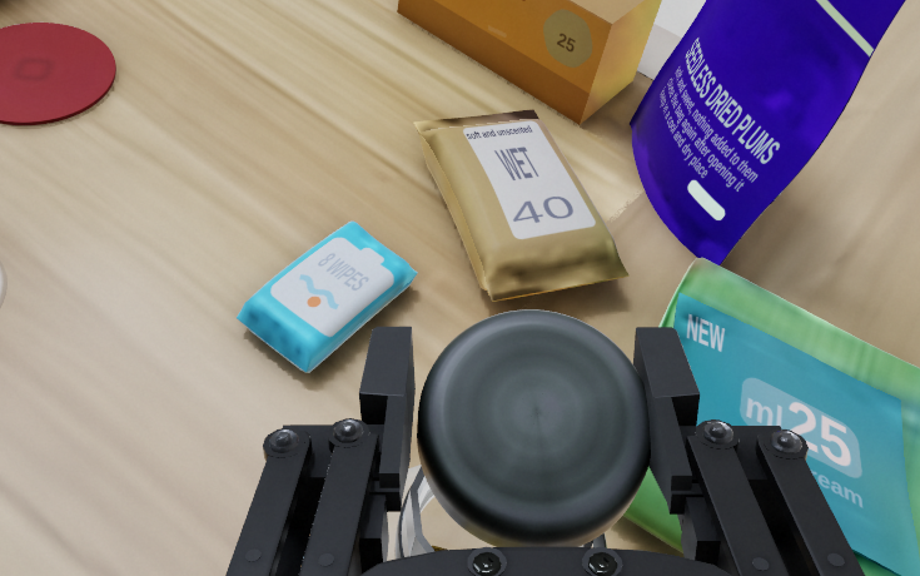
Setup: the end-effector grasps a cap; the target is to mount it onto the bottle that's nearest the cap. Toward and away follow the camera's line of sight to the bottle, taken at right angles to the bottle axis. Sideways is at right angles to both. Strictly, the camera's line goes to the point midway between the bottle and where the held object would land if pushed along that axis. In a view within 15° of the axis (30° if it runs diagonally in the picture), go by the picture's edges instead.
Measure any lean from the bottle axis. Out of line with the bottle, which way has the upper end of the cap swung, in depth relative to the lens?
Toward the lens

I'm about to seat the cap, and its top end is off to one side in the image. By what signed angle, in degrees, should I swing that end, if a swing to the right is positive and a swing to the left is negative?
2°

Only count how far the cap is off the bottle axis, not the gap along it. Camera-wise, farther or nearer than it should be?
Farther
